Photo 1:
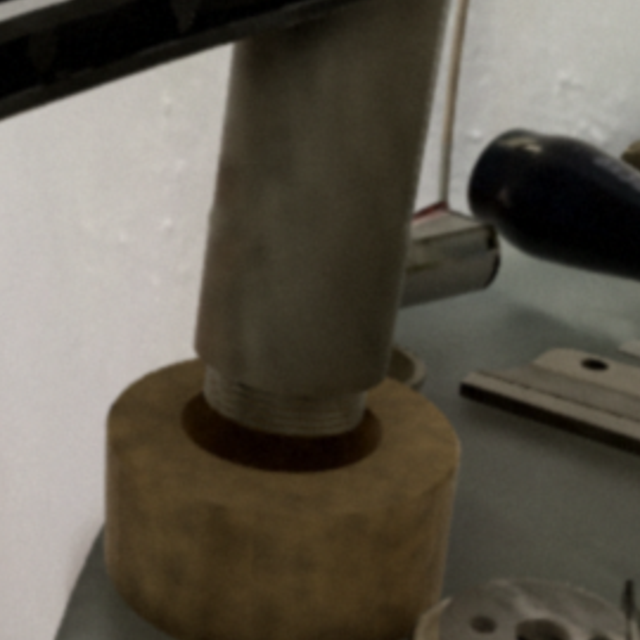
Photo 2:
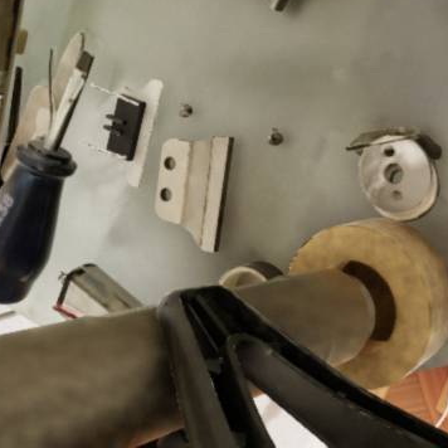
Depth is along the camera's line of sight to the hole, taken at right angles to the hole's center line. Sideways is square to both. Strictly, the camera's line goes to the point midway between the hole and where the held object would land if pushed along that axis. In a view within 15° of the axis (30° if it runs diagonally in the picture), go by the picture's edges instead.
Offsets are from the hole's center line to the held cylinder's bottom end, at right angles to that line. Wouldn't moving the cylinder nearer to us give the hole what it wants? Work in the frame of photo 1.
Yes
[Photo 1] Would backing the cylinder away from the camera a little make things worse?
Yes
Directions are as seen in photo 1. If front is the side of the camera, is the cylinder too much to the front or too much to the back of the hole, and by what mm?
Too much to the back, 2 mm.
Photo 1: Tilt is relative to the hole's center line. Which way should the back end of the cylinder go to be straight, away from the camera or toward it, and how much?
Toward the camera, 5 degrees.
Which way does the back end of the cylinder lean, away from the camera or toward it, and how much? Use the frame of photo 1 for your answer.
Away from the camera, 5 degrees.
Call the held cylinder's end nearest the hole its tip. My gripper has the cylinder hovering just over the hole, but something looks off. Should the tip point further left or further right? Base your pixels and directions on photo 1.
Further right.
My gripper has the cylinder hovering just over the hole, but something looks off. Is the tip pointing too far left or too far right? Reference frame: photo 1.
Too far left.
